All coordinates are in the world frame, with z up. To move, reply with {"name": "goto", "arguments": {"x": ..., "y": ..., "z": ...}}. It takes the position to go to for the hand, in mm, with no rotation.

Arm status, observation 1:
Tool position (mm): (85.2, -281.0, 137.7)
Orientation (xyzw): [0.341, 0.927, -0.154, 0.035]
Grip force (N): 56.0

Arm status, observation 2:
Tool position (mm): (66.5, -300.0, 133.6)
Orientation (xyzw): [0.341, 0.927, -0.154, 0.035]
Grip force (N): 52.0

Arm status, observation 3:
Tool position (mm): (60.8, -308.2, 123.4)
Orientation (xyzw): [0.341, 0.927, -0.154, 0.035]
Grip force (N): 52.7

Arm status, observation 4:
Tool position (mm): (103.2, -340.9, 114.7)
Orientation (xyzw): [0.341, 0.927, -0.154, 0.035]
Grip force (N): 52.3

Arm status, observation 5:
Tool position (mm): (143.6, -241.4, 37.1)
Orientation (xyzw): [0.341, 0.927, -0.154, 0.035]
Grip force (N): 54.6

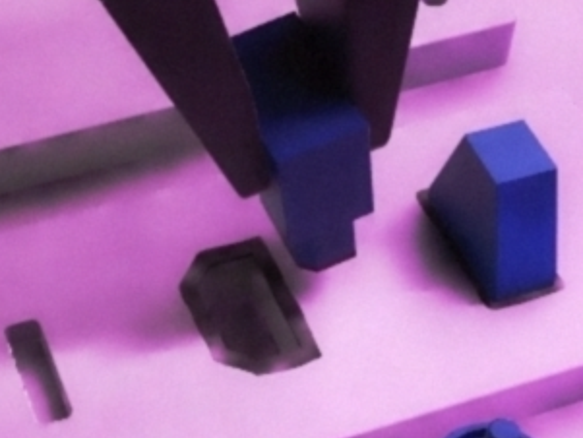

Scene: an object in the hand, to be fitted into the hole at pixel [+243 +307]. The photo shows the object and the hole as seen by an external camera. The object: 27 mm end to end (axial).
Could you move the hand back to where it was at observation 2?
{"name": "goto", "arguments": {"x": 66.5, "y": -300.0, "z": 133.6}}
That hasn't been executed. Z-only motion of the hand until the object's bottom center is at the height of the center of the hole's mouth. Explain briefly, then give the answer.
Now at (143.6, -241.4, 37.1)
Move by (0.0, 0.0, -5.7)
x: 143.6 + 0.0 = 143.6
y: -241.4 + 0.0 = -241.4
z: 37.1 - 5.7 = 31.4
Answer: {"name": "goto", "arguments": {"x": 143.6, "y": -241.4, "z": 31.4}}
